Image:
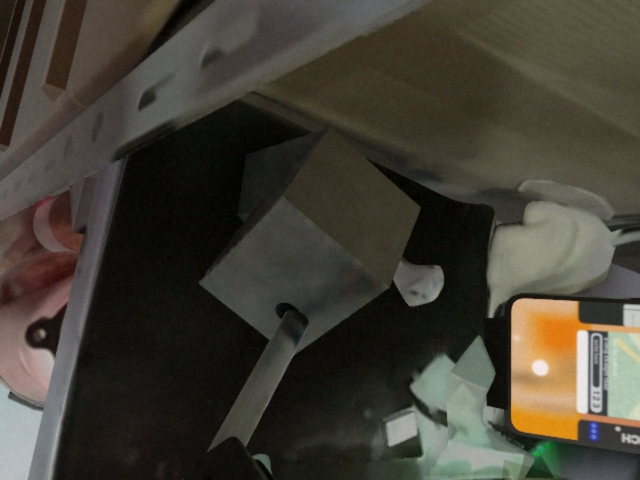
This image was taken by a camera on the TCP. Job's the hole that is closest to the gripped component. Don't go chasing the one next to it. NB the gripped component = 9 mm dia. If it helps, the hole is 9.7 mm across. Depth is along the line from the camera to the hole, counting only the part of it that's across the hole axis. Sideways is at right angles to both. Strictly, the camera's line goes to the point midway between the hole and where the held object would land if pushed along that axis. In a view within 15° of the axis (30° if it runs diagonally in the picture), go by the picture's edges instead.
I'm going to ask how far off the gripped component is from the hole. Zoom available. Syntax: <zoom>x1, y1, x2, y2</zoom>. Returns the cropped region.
<zoom>220, 250, 350, 380</zoom>
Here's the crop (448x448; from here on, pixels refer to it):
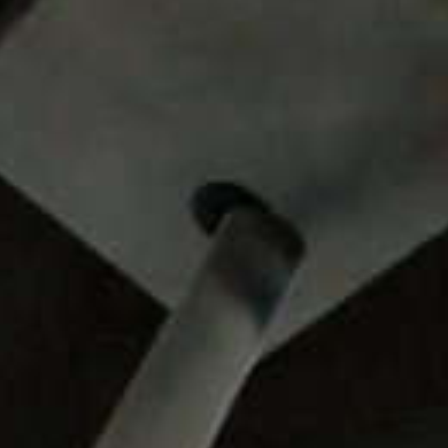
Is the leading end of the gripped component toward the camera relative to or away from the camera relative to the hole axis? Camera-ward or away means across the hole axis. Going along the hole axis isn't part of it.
Toward
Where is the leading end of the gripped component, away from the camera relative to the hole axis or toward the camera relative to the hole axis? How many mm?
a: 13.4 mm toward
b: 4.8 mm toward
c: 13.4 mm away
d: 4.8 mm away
b
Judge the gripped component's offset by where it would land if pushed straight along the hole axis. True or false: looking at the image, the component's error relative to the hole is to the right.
True
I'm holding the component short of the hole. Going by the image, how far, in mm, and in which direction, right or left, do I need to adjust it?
3.8 mm, left
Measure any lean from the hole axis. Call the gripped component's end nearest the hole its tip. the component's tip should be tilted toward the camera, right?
no
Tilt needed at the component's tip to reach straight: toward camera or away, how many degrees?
Away, 7°
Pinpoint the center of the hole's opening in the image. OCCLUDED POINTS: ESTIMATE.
(234, 217)
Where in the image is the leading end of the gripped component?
(273, 223)
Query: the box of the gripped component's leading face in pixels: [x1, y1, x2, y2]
[237, 196, 309, 249]
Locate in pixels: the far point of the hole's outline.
(219, 244)
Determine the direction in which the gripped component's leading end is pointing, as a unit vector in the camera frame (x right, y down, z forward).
[0.38, -0.66, 0.64]
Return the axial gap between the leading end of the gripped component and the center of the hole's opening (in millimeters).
2.3 mm
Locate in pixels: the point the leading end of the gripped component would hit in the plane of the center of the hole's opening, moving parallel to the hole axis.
(281, 208)
